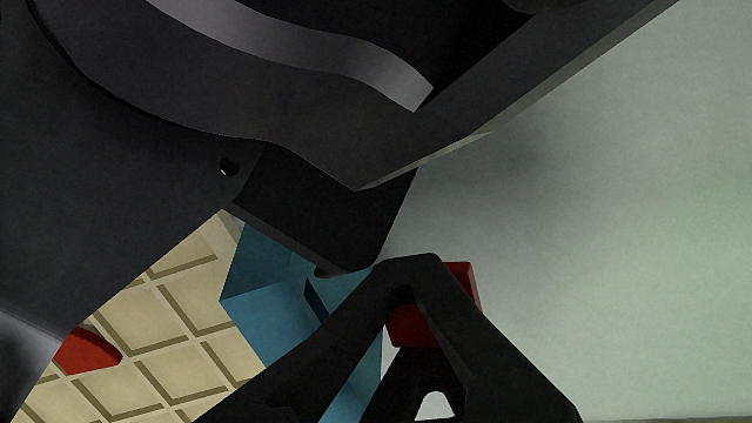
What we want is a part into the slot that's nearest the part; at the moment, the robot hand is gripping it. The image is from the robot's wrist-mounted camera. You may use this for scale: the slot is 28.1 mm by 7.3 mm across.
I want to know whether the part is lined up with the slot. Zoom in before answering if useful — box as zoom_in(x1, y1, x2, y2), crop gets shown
zoom_in(280, 163, 540, 423)
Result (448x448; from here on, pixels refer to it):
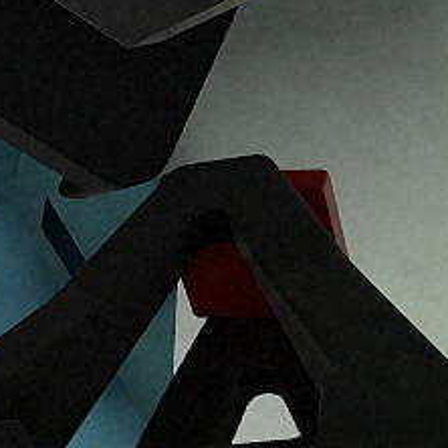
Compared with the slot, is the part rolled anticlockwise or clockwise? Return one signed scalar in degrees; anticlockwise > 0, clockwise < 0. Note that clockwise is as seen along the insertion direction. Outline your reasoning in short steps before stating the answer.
Across its leading end, its midline runs from (155, 182) to (197, 309)
Matched to the slot, that would run from (154, 184) to (198, 306)
So it's rolled about 2° clockwise
=> -2
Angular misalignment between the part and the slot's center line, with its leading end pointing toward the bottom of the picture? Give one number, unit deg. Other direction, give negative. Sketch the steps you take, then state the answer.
Leading end at (177, 248)
20 mm back along its center line: (306, 248)
If it were straight, that would be at (303, 211)
The difference has a component of 36.3 px toward the bottom of the picture
At about 7.01 px/mm, that's 36.3 / 7.01 = 5.2 mm
Its tail end leans asin(5.2 / 20) = 15° that way, so its leading end points toward the top of the picture
=> -15
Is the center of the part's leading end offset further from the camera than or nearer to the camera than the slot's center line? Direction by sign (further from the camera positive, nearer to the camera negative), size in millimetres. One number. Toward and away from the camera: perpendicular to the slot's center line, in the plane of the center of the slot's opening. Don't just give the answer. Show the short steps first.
Leading end at (177, 248), slot at (83, 276)
Gap along the axis ≈ 17.2 mm
Pushed straight in, it lands at (74, 278)
Its miss has a component of 9.6 px nearer to the camera
Scale that way ≈ 2.34 px/mm
Offset = 9.6 / 2.34 = 4.1 mm
=> -4.1
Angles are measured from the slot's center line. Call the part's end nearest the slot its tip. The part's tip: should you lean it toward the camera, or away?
toward
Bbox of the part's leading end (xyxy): [151, 173, 200, 319]
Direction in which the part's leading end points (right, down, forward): [-0.93, 0.05, 0.37]
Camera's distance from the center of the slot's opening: 19.3 cm
